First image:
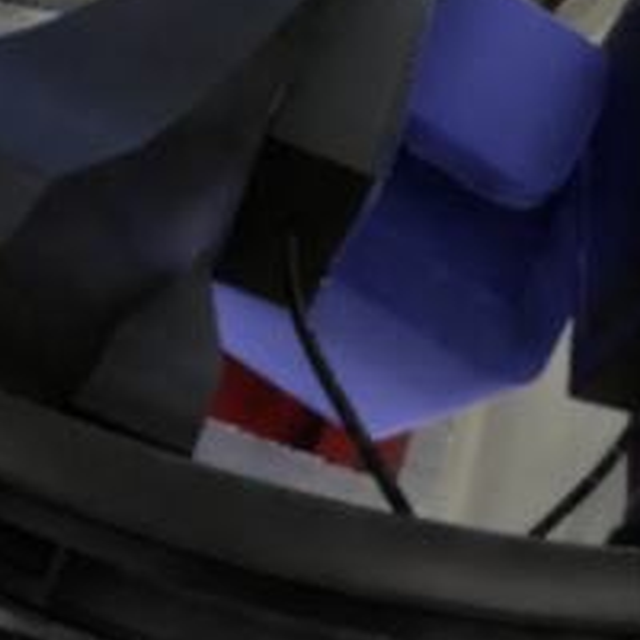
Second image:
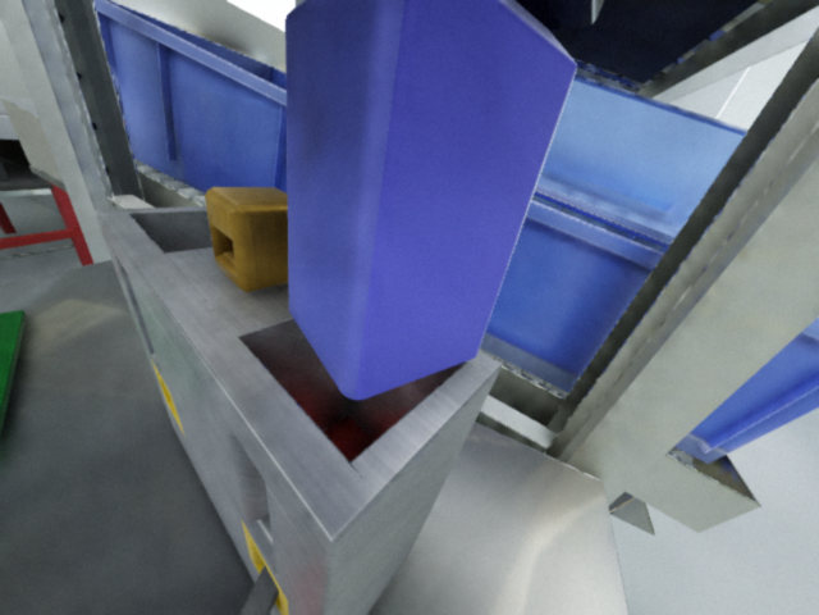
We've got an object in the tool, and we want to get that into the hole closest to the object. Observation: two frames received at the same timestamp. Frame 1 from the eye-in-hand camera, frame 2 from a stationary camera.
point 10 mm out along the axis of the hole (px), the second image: (362, 322)
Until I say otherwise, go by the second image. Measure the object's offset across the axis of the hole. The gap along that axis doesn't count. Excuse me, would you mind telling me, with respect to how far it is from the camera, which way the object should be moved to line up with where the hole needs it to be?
Nearer the camera
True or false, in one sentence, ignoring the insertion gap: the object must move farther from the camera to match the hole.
False, it must not move farther from the camera.
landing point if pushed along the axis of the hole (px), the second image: (379, 340)
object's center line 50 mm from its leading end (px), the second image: (410, 144)
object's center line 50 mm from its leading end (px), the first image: (409, 200)
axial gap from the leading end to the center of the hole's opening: 4 mm
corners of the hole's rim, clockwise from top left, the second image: (238, 336), (363, 294), (466, 362), (350, 462)
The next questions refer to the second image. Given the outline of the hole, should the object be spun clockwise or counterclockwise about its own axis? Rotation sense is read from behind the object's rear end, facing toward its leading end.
counterclockwise
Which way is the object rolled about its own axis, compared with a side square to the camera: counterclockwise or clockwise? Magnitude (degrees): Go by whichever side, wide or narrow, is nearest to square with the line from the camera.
counterclockwise, 36°
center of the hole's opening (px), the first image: (314, 332)
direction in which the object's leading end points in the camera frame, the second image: [-0.18, 0.88, 0.44]
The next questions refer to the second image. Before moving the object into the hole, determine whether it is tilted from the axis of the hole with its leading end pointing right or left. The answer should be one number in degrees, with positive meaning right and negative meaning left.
1
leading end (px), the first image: (334, 292)
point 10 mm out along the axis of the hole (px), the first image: (327, 325)
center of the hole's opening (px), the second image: (358, 350)
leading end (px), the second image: (381, 331)
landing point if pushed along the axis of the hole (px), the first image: (329, 295)
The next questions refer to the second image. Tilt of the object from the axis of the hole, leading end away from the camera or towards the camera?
towards
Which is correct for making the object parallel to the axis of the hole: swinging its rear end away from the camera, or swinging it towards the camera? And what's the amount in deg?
towards, 5°
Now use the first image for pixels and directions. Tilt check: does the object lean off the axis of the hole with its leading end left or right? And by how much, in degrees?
right, 3°
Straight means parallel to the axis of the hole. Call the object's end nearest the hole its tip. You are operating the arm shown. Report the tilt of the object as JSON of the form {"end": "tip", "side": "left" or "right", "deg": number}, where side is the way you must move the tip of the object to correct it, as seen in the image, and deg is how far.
{"end": "tip", "side": "left", "deg": 3}
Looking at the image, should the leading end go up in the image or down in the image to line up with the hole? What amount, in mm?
down, 8 mm
